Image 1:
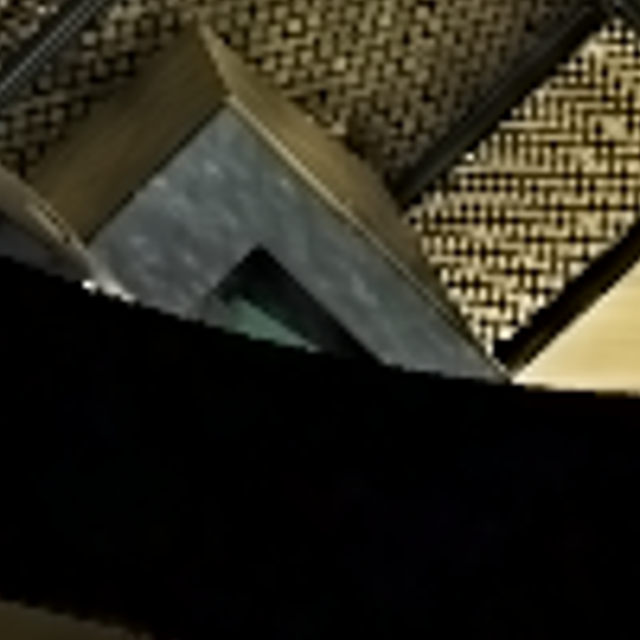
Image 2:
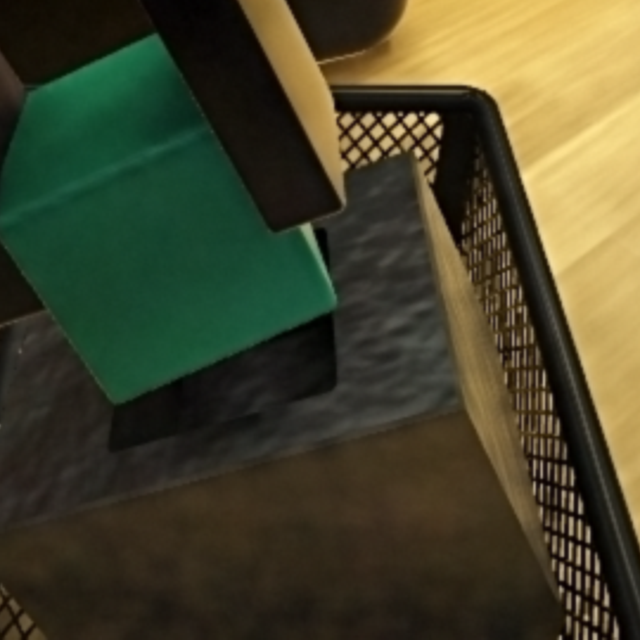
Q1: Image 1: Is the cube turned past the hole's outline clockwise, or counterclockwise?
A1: counterclockwise
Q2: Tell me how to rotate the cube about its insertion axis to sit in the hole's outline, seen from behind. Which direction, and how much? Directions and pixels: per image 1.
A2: Clockwise, 10 degrees
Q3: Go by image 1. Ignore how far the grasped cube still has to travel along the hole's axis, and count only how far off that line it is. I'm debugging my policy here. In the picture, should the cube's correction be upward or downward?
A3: Upward
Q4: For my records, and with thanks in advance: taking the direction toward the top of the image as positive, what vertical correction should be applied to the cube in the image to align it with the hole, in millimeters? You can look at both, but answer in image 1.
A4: +4 mm
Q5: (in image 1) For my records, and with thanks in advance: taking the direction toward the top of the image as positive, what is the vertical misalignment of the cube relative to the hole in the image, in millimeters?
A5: -4 mm
